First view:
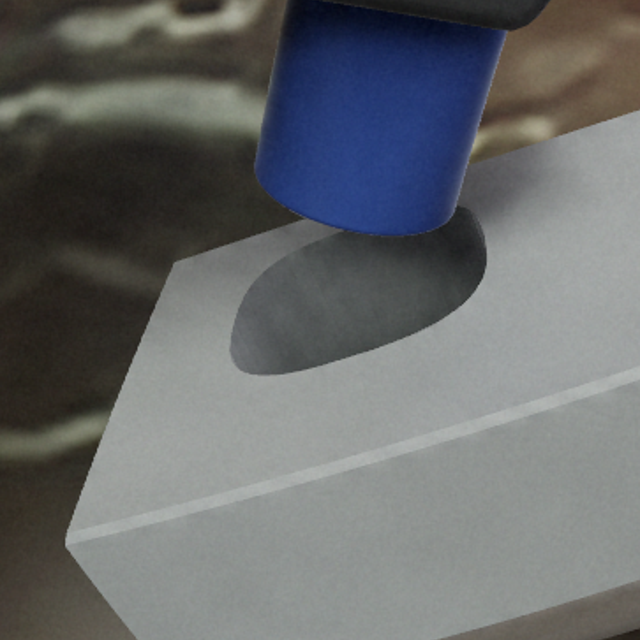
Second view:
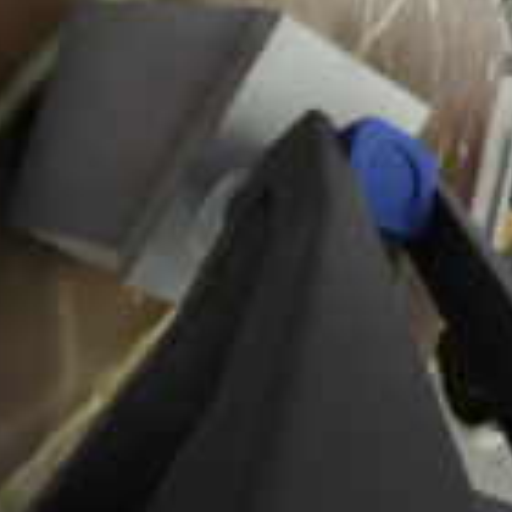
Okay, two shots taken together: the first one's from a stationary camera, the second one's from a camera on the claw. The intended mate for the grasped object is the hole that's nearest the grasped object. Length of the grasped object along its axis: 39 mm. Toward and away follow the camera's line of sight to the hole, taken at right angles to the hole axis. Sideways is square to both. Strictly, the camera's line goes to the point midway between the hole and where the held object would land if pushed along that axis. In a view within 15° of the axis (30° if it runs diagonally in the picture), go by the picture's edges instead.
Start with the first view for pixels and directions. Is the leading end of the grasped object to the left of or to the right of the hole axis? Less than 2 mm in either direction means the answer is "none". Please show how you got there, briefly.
Leading end at (354, 187), hole at (356, 283)
Gap along the axis ≈ 7.2 mm
Pushed straight in, it lands at (387, 265)
Its miss has a component of 35.4 px to the right
Scale that way ≈ 12.56 px/mm
Offset = 35.4 / 12.56 = 2.8 mm
So: right
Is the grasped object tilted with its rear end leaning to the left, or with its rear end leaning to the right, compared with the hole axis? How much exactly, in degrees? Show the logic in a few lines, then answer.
Leading end at (354, 187)
10 mm back along its center line: (382, 64)
If it were straight, that would be at (307, 68)
The difference has a component of 70.4 px to the right
At about 13.56 px/mm, that's 70.4 / 13.56 = 5.2 mm
Its rear end leans asin(5.2 / 10) = 31° that way, so its leading end points to the left
So: right, 31°
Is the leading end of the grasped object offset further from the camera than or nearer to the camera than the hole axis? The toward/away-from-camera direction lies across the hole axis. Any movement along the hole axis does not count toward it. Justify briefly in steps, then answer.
The first view: leading end at (354, 187), hole at (356, 283)
The second view: leading end at (261, 223), hole at (251, 225)
Let g be the gap along the axis, d the offset away from the first view's camera, and s the offset to the right in the first view
s ≈ 2.8 mm
In the first view it looks 6.7 mm out along the axis: 0.9 g + 0.43 d - 0.01 s = 6.7
In the second view it looks 0.8 mm out along the axis: 0.41 g - 0.69 d - 0.6 s = 0.8
Solving: g = 7.2 mm, d = 0.7 mm
So: further
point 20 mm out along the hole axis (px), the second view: (277, 264)
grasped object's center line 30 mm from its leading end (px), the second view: (354, 189)
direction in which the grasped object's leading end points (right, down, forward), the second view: [-0.58, 0.30, 0.75]
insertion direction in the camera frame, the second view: [-0.36, -0.18, 0.92]
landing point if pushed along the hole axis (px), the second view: (252, 211)
